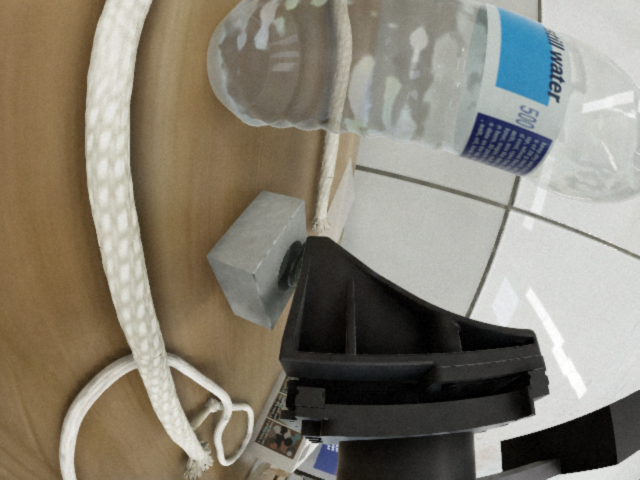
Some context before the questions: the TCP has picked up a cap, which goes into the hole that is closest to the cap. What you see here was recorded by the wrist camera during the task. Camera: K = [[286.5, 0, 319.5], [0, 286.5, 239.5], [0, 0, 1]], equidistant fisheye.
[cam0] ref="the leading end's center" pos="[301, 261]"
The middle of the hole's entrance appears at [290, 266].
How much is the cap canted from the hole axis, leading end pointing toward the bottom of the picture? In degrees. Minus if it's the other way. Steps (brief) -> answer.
Leading end at [301, 261]
10 mm back along its center line: [316, 268]
If it were straight, that would be at [317, 266]
The difference has a component of 2.2 px toward the bottom of the picture
At about 1.75 px/mm, that's 2.2 / 1.75 = 1.3 mm
Its rear end leans asin(1.3 / 10) = 7° that way, so its leading end points toward the top of the picture
Final answer: -7
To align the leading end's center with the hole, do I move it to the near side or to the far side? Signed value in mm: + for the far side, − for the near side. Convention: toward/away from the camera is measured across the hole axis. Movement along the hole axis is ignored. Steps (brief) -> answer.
Leading end at [301, 261], hole at [290, 266]
Gap along the axis ≈ 4.6 mm
Pushed straight in, it lands at [294, 259]
Its miss has a component of 1.0 px to the far side
Scale that way ≈ 0.58 px/mm
Offset = 1.0 / 0.58 = 1.7 mm
Final answer: -1.7
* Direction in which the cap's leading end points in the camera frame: [-0.89, -0.38, 0.26]
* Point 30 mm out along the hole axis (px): [339, 282]
